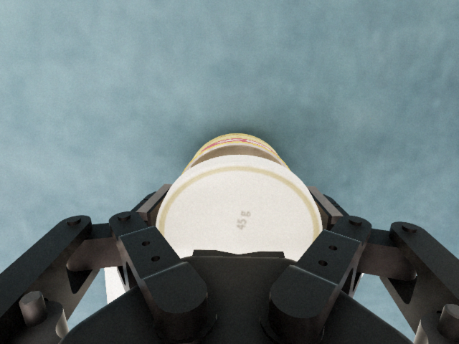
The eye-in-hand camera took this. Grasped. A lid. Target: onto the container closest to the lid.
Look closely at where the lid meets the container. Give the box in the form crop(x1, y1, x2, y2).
crop(140, 50, 380, 290)
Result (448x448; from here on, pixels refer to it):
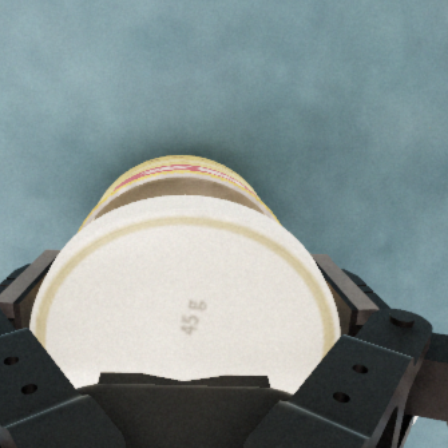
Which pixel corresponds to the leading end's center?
(183, 330)
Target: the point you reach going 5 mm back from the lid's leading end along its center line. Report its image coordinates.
(183, 342)
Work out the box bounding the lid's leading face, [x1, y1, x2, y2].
[38, 195, 330, 436]
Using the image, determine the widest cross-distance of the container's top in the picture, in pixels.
229 px
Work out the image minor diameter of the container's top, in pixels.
209 px
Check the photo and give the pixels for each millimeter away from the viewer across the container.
2.9
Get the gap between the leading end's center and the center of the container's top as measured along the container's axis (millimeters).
28 mm
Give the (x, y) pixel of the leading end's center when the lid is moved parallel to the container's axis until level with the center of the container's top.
(182, 286)
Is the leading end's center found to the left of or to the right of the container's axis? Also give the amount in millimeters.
0 mm
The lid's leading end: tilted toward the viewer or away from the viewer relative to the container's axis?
toward
